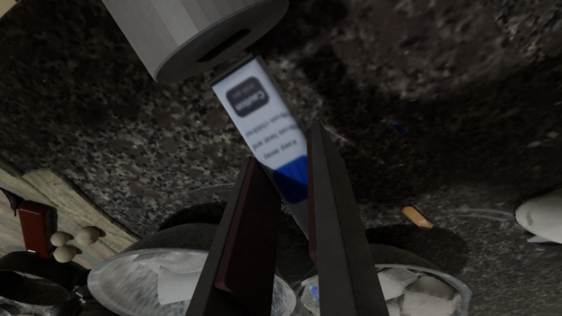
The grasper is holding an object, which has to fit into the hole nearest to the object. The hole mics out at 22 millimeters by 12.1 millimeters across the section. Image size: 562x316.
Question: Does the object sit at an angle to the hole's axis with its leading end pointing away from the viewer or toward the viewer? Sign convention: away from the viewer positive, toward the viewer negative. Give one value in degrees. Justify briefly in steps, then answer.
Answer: If it were straight, the object would be seen about 82° from end-on
It's seen about 83° from end-on
Its rear end leans 83 - 82 = 1° away from the viewer, so its leading end points toward the viewer
Answer: -1

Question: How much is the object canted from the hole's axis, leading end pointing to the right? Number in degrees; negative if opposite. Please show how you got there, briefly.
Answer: Leading end at (233, 66)
50 mm back along its center line: (300, 180)
If it were straight, that would be at (299, 181)
The difference has a component of 1.8 px to the right
At about 2.5 px/mm, that's 1.8 / 2.5 = 0.7 mm
Its rear end leans asin(0.7 / 50) = 1° that way, so its leading end points to the left
Answer: -1

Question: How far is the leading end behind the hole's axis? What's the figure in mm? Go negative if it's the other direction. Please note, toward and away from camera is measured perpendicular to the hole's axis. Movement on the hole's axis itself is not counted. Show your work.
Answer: Leading end at (233, 66), hole at (224, 46)
Gap along the axis ≈ 7.8 mm
Pushed straight in, it lands at (221, 45)
Its miss has a component of 2.1 px toward the viewer
Scale that way ≈ 0.64 px/mm
Offset = 2.1 / 0.64 = 3.3 mm
Answer: -3.3

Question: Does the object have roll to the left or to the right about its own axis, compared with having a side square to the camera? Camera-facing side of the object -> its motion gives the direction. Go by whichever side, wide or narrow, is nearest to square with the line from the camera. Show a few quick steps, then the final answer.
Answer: Across its leading end, its midline runs from (212, 80) to (255, 50)
Square to the camera, that would run from (209, 80) to (256, 51)
So it's rolled about 20° to the left
Answer: left

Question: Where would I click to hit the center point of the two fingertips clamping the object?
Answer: (293, 160)

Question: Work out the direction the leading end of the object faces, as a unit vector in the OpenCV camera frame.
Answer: [-0.50, -0.83, -0.24]

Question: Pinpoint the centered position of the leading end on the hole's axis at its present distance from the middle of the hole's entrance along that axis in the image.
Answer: (235, 66)

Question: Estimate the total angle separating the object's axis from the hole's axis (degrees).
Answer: 1
